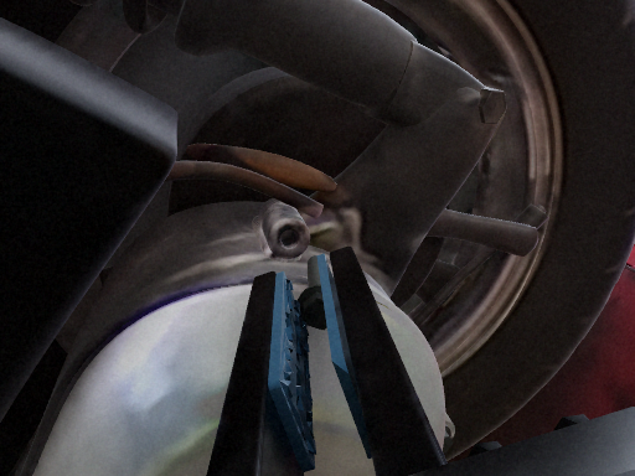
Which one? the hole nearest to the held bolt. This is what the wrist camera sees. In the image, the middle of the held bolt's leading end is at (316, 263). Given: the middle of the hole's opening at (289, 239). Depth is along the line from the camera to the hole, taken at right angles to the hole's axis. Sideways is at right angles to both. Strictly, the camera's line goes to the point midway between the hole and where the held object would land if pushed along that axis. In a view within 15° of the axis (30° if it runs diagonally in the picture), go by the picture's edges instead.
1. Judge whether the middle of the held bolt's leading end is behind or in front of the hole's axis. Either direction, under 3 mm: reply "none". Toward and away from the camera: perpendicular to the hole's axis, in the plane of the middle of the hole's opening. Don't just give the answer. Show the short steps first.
Leading end at (316, 263), hole at (289, 239)
Gap along the axis ≈ 10.9 mm
Pushed straight in, it lands at (309, 251)
Its miss has a component of 19.6 px away from the viewer
Scale that way ≈ 2.68 px/mm
Offset = 19.6 / 2.68 = 7.3 mm
Answer: behind
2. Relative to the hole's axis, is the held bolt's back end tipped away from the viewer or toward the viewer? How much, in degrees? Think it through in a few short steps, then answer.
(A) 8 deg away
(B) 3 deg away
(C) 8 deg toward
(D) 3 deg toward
Leading end at (316, 263)
30 mm back along its center line: (319, 299)
If it were straight, that would be at (338, 306)
The difference has a component of 13.5 px toward the viewer
At about 3.17 px/mm, that's 13.5 / 3.17 = 4.3 mm
Its back end leans asin(4.3 / 30) = 8° that way, so its leading end points away from the viewer
Answer: C
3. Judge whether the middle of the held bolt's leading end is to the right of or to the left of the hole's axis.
right
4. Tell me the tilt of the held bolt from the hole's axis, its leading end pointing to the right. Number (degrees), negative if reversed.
+8
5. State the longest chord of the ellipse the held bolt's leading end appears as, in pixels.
18 px
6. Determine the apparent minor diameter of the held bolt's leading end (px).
17 px
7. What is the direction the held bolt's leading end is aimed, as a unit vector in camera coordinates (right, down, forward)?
[-0.03, -0.28, 0.96]
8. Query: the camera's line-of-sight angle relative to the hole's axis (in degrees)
23 deg
